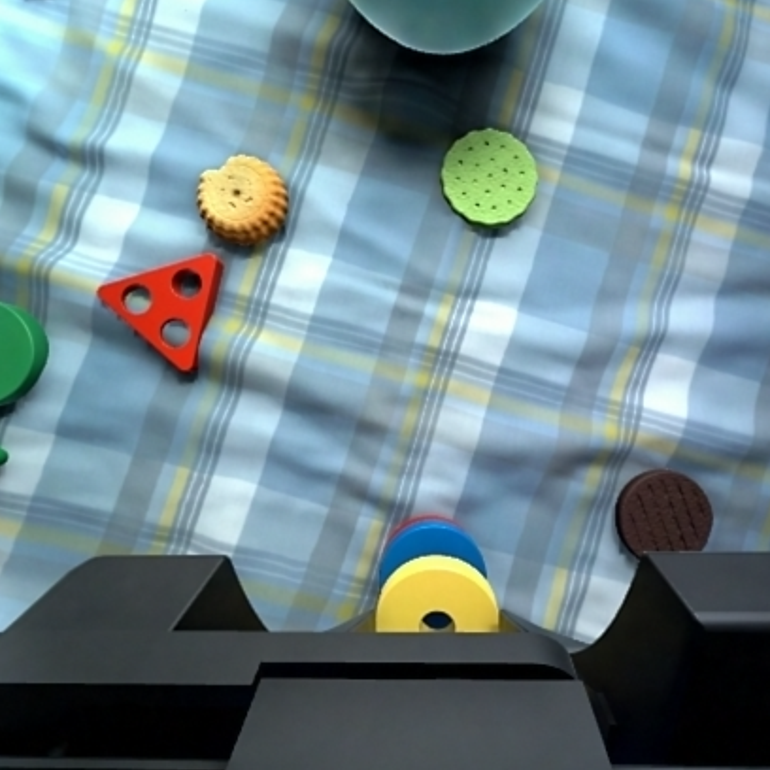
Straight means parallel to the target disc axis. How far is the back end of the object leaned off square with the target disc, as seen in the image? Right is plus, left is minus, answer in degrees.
-5.5°
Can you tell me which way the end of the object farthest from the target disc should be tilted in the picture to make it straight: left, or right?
Right
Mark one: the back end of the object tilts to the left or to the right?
left
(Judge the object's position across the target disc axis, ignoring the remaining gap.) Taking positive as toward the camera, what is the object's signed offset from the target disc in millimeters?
-4 mm
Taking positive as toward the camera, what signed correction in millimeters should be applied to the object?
+4 mm
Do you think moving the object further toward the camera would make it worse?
No
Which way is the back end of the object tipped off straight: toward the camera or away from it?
The back end is tipped away from the camera.
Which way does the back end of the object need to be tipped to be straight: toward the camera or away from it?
The back end needs to be tipped toward the camera.
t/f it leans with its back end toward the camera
false
